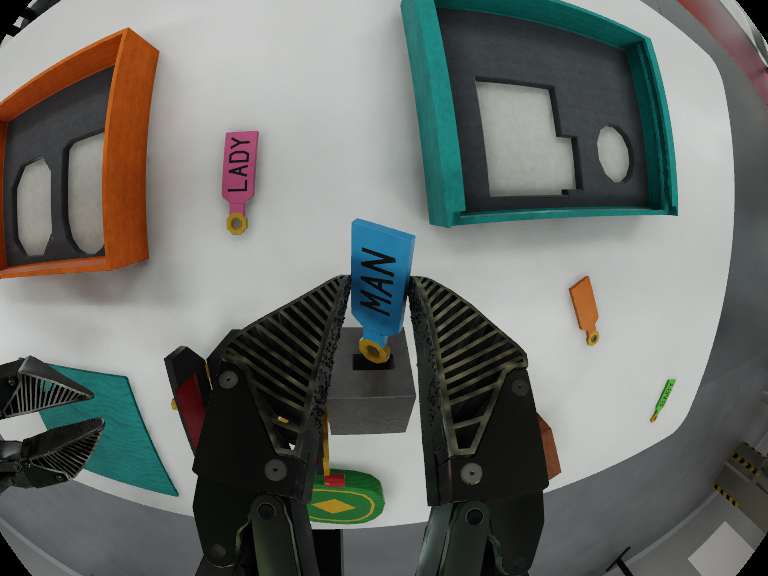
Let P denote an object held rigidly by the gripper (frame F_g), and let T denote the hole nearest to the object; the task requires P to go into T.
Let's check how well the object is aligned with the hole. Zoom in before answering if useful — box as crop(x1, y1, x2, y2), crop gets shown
crop(300, 270, 450, 420)
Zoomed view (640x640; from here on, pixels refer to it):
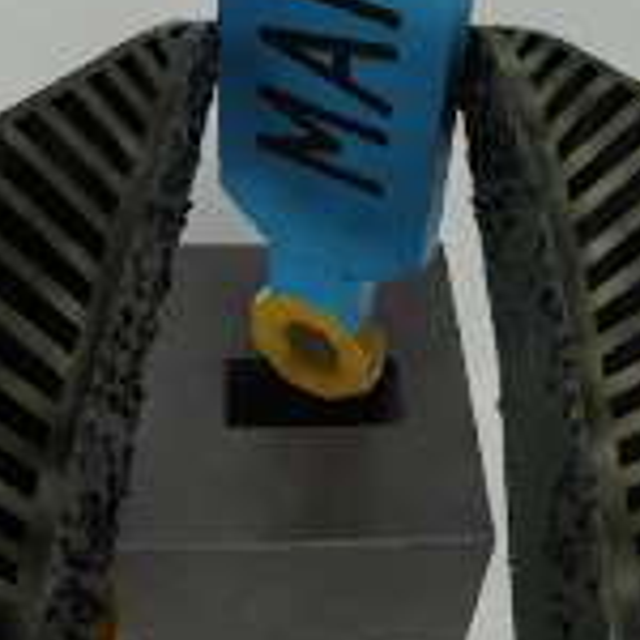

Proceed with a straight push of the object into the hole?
No. Roll the object 33 degrees anticlockwise, as seen from its rear end. Then push it straight in.

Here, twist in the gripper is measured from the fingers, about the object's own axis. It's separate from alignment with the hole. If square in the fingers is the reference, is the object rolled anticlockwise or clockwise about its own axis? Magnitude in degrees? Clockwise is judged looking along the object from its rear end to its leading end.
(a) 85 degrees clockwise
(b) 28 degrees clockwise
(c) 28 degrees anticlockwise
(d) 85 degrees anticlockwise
b
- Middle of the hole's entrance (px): (311, 391)
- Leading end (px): (314, 379)
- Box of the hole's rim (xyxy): [220, 355, 404, 428]
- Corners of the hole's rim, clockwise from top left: (220, 359), (395, 355), (404, 424), (222, 428)
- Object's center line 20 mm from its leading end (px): (323, 252)
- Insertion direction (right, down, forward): [-0.07, 0.77, 0.63]
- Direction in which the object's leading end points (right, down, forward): [-0.06, 0.78, 0.63]
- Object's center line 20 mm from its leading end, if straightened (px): (323, 254)
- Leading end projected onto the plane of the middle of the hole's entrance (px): (313, 387)
